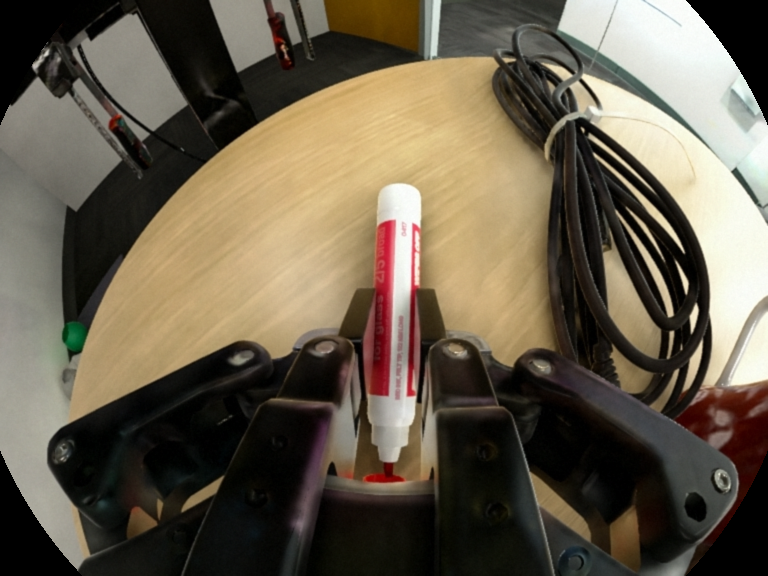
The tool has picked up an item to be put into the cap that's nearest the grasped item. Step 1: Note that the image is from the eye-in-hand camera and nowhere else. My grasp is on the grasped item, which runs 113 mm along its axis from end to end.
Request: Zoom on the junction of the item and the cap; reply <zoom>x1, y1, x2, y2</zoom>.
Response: <zoom>320, 400, 450, 530</zoom>
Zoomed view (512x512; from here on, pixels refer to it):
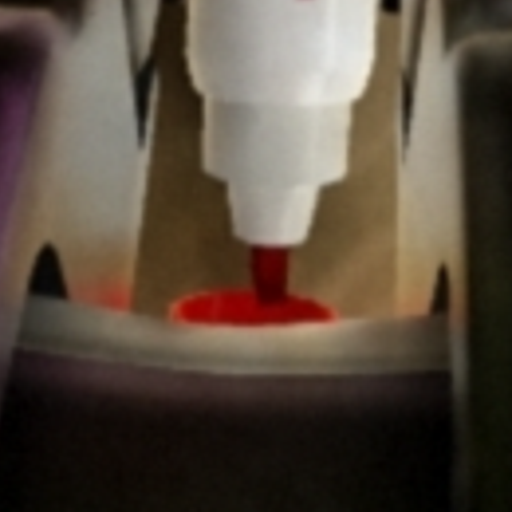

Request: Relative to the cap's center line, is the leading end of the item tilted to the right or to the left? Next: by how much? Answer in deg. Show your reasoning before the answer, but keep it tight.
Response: Leading end at [268, 300]
20 mm back along its center line: [279, 98]
If it were straight, that would be at [277, 96]
The difference has a component of 2.4 px to the right
At about 11.13 px/mm, that's 2.4 / 11.13 = 0.2 mm
Its tail end leans asin(0.2 / 20) = 1° that way, so its leading end points to the left
So: Left, 1 degree
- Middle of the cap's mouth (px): [254, 314]
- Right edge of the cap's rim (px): [331, 316]
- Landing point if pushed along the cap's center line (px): [268, 314]
